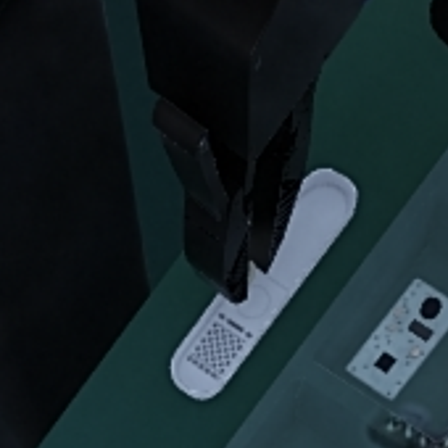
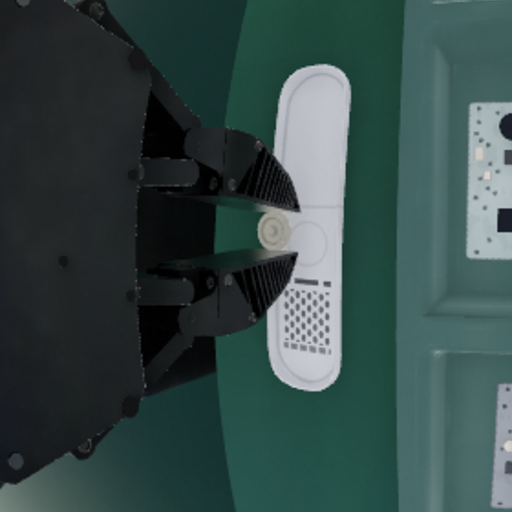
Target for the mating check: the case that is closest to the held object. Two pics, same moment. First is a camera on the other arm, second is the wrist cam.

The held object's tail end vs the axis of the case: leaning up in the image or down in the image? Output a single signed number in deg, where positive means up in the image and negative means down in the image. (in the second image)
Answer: -2
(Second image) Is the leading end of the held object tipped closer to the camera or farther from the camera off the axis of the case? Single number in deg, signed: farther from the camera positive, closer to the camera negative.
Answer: 0
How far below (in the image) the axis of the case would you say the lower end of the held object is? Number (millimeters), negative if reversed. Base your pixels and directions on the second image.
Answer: +3.2
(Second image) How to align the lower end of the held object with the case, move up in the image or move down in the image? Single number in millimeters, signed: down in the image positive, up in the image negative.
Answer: -3.2
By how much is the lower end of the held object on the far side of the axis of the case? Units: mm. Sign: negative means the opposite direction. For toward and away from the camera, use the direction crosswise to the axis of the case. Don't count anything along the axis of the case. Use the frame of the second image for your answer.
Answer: +14.2
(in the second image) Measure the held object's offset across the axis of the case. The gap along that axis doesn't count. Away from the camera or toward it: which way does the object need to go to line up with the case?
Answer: toward
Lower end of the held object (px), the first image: [240, 274]
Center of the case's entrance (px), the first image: [261, 283]
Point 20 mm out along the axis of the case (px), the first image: [263, 252]
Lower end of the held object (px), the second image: [274, 231]
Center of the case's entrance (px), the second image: [302, 225]
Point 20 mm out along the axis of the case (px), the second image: [278, 223]
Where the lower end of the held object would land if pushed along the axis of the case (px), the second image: [275, 231]
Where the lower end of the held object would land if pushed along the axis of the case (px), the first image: [240, 274]
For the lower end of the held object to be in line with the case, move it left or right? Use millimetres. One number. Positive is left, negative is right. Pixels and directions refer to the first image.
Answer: -13.2
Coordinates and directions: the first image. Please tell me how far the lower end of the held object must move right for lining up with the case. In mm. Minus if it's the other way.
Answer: +13.2
